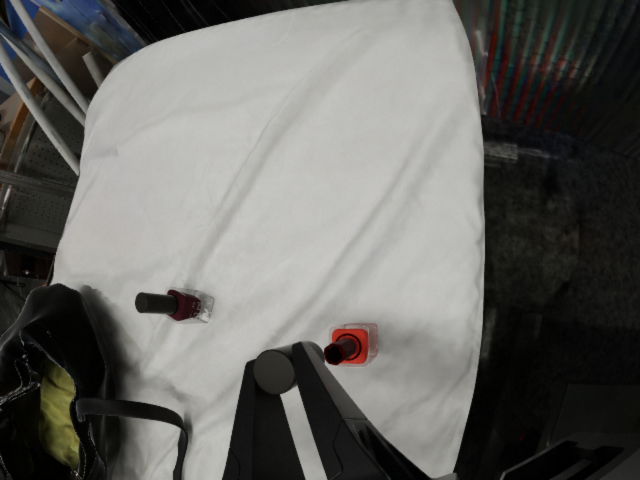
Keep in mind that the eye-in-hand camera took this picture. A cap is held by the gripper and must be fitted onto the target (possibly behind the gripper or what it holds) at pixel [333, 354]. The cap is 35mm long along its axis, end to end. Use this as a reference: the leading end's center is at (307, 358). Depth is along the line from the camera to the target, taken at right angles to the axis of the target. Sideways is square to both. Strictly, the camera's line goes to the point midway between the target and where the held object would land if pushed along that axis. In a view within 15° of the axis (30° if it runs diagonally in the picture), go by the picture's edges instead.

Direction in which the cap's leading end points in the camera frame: [0.31, 0.21, 0.93]
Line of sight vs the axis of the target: 18 degrees
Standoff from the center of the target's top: 33 mm
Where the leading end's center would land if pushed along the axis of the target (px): (328, 349)
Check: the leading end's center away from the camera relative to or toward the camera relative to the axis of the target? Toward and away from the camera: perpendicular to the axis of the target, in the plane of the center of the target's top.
Away
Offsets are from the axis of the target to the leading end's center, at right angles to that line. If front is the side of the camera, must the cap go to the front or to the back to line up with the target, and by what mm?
To the front, 1 mm.
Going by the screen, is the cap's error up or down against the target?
The error is up on the screen.
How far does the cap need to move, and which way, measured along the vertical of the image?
4 mm toward the bottom
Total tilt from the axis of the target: 0 degrees
